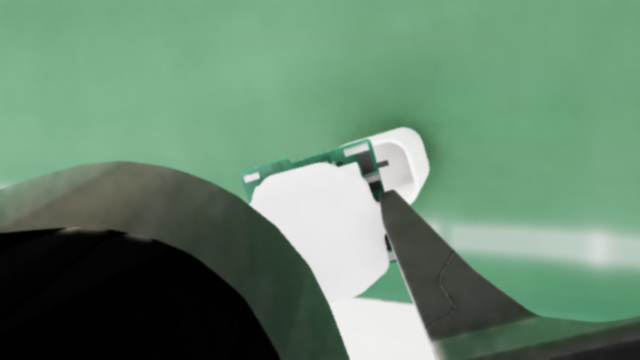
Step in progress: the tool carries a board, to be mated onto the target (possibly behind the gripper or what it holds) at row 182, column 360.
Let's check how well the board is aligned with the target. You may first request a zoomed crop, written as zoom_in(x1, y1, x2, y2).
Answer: zoom_in(250, 20, 550, 320)
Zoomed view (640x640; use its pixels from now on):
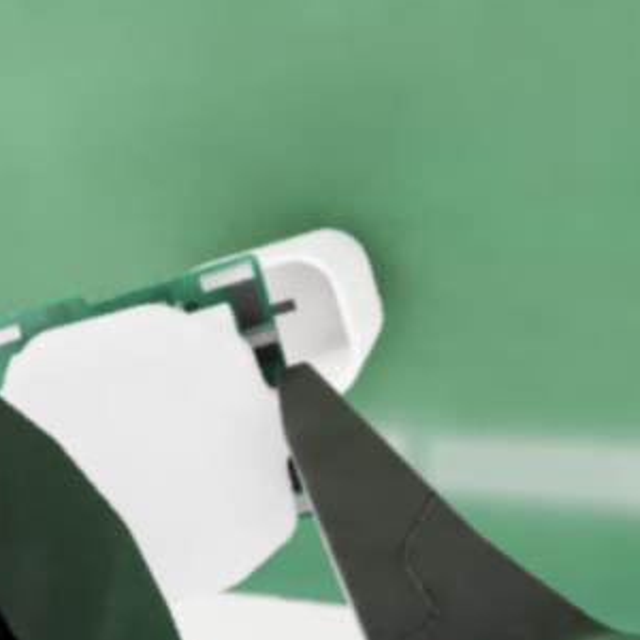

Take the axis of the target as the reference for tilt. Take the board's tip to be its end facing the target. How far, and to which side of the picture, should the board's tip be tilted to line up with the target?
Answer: 13° to the right

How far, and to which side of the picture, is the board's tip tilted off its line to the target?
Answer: 13° to the left

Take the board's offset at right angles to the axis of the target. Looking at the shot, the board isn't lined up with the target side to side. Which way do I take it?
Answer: Left

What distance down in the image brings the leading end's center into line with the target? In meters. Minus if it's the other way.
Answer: 0.0021

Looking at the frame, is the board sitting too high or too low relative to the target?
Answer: Too high

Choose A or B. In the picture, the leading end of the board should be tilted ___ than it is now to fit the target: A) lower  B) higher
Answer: A

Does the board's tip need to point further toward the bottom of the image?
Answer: Yes

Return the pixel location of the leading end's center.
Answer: (157, 427)

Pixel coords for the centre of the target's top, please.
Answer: (236, 346)

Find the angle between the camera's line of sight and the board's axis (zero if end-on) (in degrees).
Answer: 23 degrees

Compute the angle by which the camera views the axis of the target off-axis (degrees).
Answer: 17 degrees

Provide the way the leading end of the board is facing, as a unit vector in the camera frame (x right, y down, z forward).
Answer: [0.07, -0.31, 0.95]

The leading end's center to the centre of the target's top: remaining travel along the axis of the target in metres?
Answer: 0.0608 m

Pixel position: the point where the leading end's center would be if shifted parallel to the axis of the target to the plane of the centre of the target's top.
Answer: (254, 335)

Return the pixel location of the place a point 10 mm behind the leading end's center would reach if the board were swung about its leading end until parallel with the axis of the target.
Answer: (133, 449)
